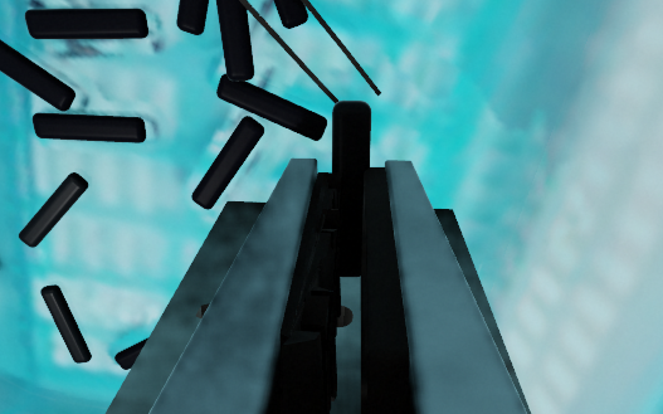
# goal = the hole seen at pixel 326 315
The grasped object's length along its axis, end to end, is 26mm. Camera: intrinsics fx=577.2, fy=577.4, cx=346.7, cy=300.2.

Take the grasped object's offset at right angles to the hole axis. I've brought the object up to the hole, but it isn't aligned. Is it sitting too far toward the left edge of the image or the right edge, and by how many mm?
The right edge, 3 mm
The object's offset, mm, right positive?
3 mm
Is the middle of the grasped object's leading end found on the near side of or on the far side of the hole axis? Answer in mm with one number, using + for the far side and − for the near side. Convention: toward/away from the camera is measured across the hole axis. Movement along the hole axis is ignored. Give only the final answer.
-7
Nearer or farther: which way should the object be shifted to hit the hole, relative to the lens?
Farther
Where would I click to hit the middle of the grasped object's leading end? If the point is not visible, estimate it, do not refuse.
(348, 275)
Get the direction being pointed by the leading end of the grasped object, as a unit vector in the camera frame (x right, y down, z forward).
[-0.02, 0.86, 0.50]
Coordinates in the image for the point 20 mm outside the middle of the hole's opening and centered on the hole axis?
(328, 208)
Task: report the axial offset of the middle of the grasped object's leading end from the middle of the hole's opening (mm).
12 mm
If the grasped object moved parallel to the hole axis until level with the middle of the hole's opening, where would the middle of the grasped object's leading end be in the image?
(346, 338)
